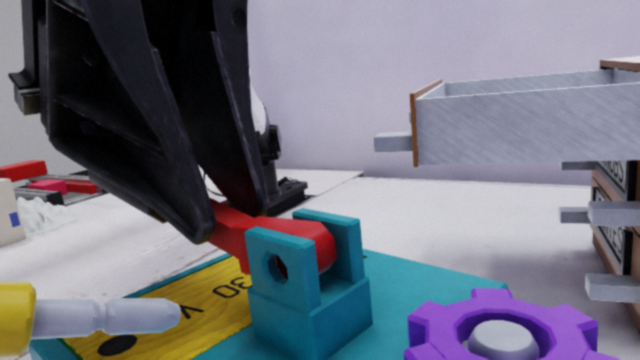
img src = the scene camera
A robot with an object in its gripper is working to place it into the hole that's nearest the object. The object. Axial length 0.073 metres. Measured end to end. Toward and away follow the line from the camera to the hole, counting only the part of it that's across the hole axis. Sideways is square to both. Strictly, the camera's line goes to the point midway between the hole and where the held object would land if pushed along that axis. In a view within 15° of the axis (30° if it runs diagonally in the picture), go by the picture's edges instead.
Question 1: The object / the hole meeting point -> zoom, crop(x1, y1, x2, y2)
crop(10, 20, 350, 360)
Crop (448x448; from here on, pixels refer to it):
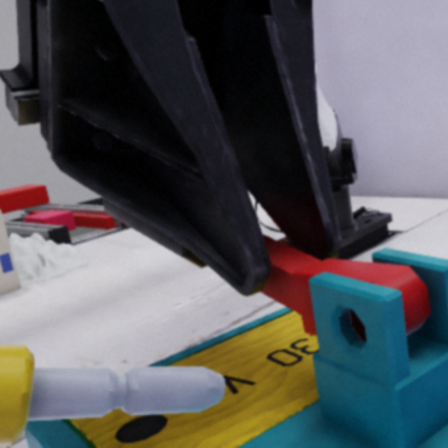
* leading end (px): [221, 388]
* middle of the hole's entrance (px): [348, 330]
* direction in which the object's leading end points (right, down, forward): [0.81, 0.14, 0.57]
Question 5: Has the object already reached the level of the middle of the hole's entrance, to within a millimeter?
no
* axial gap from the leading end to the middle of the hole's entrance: 33 mm
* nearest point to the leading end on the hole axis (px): [223, 392]
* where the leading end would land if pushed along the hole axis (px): [346, 326]
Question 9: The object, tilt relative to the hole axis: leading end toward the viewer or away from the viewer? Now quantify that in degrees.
0°
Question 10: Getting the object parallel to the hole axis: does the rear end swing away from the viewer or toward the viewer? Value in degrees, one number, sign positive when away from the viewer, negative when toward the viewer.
0
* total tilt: 24°
